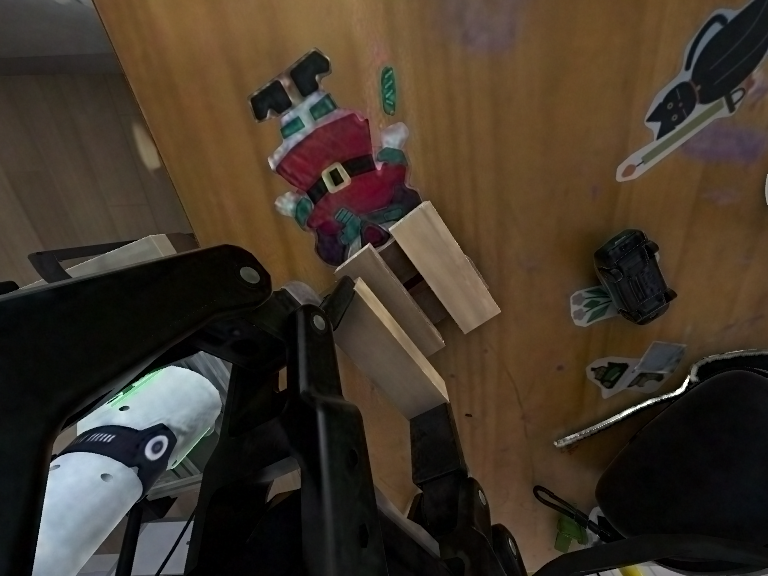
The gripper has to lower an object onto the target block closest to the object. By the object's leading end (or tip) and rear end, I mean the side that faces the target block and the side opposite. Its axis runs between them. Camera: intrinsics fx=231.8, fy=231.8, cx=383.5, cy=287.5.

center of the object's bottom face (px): [386, 344]
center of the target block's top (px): [392, 312]
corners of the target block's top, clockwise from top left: [332, 273], [368, 245], [446, 345], [412, 367]
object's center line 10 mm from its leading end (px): [385, 356]
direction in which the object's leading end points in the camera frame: [0.06, -0.37, 0.93]
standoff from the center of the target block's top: 15 mm
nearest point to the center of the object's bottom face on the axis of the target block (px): [394, 324]
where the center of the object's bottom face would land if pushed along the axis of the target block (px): [385, 329]
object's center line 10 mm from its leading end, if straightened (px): [386, 356]

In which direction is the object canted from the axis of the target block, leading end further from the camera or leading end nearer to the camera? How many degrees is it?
3° nearer

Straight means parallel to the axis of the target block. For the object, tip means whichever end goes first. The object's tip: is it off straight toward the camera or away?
Toward, by 3°.

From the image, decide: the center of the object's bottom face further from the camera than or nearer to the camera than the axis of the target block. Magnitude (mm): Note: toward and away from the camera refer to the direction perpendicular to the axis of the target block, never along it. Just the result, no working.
11 mm further

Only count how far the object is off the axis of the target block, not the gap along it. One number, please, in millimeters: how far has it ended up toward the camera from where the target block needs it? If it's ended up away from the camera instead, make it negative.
-11 mm

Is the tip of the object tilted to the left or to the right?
The tip is tilted to the right.
